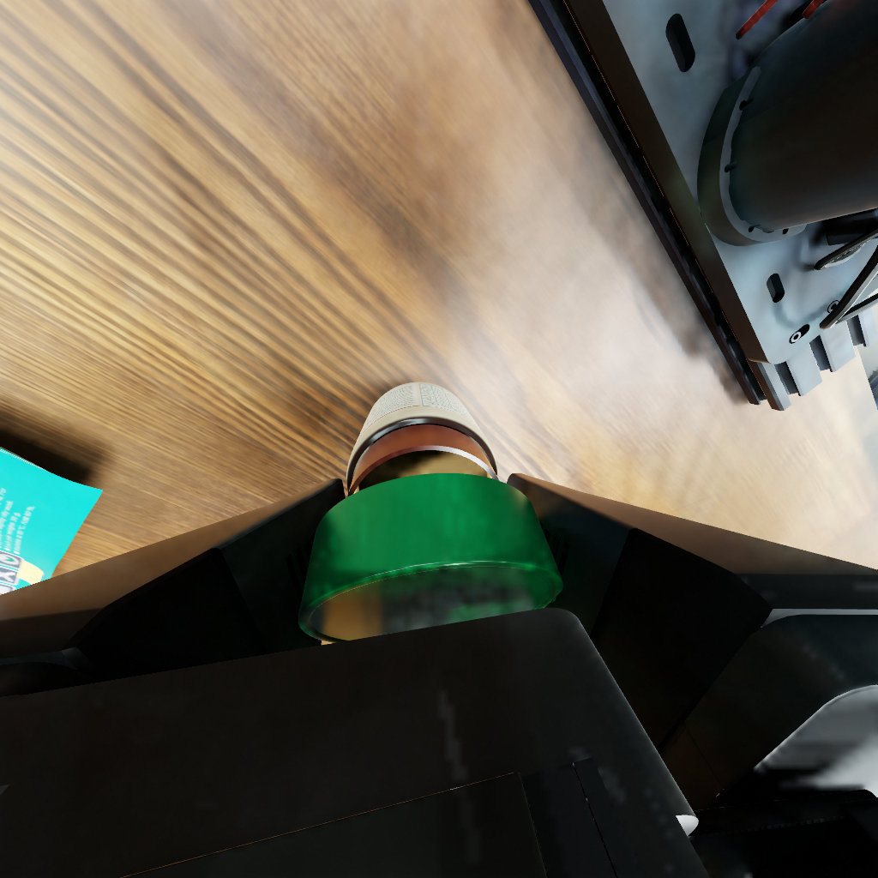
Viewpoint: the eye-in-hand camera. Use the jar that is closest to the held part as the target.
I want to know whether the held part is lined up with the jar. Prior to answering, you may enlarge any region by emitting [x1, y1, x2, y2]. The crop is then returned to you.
[210, 250, 600, 640]
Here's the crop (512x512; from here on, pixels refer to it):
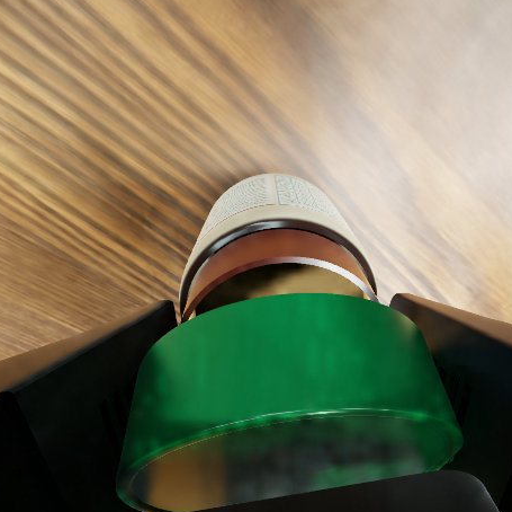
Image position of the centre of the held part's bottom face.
(288,382)
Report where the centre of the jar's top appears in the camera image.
(285,351)
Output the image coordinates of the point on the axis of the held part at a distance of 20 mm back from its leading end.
(297,478)
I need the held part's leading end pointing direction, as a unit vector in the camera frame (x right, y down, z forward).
[-0.12, -0.68, 0.72]
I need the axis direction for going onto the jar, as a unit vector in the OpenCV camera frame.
[-0.11, -0.42, 0.90]
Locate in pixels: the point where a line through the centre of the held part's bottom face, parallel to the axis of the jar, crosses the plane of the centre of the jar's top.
(284,344)
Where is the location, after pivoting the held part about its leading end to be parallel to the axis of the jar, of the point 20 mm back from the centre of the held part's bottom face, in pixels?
(296,463)
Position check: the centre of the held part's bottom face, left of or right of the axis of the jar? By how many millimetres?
0 mm
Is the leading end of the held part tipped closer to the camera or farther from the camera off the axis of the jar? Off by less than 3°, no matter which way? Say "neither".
closer
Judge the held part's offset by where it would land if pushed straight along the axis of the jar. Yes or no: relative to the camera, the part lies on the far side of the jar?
No
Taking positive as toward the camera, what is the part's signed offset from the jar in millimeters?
+2 mm
